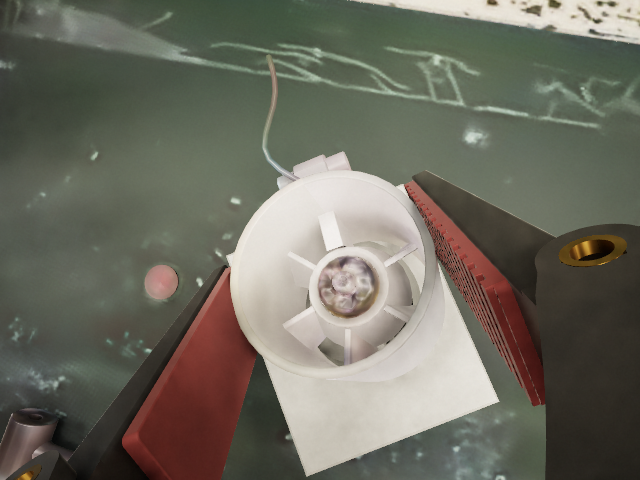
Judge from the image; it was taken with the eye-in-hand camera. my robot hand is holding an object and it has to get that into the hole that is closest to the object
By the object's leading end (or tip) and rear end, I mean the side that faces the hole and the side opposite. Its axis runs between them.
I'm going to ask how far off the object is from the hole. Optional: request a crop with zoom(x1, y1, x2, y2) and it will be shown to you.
zoom(210, 160, 480, 430)
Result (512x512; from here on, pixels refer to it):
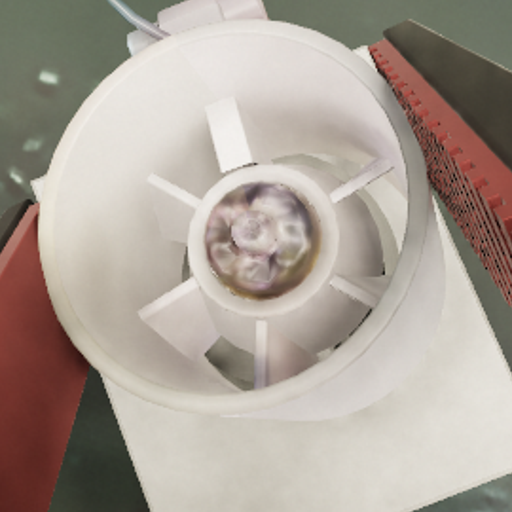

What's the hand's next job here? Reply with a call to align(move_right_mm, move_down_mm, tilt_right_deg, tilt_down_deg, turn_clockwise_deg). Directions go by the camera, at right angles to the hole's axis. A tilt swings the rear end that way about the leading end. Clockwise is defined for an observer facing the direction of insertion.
align(-5.5, 0.8, 14, 12, 0)

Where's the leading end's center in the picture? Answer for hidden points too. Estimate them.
[301, 274]

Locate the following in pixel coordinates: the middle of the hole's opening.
[273, 275]

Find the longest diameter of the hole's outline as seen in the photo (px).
257 px

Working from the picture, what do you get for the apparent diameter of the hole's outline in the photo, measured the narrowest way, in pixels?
251 px

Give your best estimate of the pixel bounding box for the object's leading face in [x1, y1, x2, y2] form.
[171, 143, 445, 420]

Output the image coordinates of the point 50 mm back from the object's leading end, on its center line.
[228, 210]

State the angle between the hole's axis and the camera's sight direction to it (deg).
2 degrees

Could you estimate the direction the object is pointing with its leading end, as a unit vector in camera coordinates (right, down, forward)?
[0.32, 0.32, 0.89]

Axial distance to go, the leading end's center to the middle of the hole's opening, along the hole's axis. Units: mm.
Unclear from nearly end-on: probably 12 to 32 mm. A side view would settle it.

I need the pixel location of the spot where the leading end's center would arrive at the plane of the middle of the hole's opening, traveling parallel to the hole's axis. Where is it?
[298, 271]

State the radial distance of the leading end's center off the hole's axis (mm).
5.6 mm
